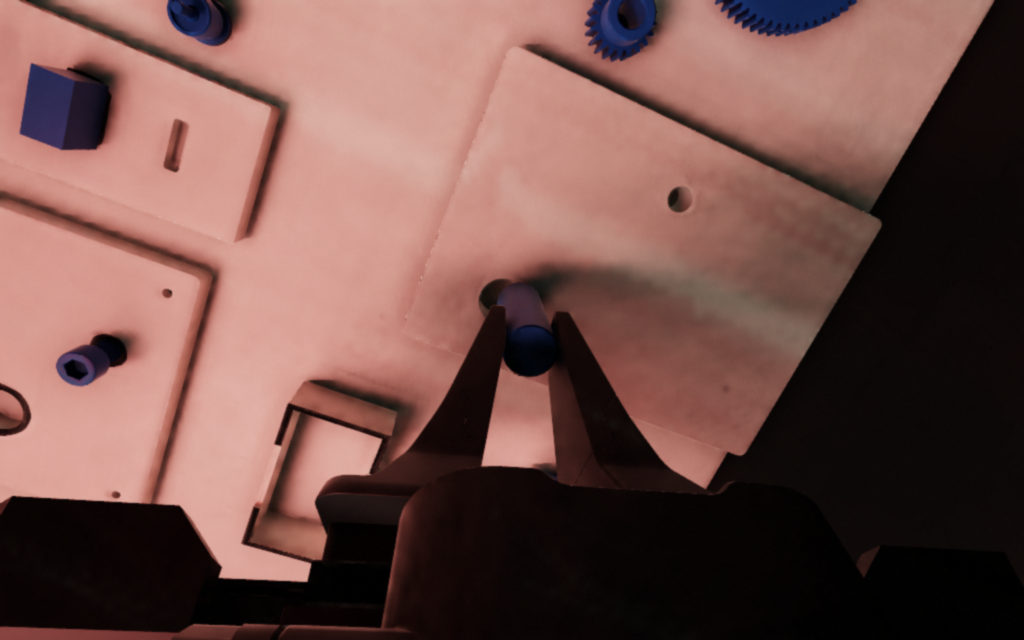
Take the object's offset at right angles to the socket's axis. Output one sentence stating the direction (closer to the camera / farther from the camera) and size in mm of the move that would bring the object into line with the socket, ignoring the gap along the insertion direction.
Move it 1.4 mm closer to the camera.

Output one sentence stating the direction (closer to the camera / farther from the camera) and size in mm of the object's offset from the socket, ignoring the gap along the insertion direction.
The object is 1.4 mm farther from the camera.

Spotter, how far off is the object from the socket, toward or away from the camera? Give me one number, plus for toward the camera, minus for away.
-1.4 mm

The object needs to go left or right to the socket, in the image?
Left

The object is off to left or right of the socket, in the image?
Right
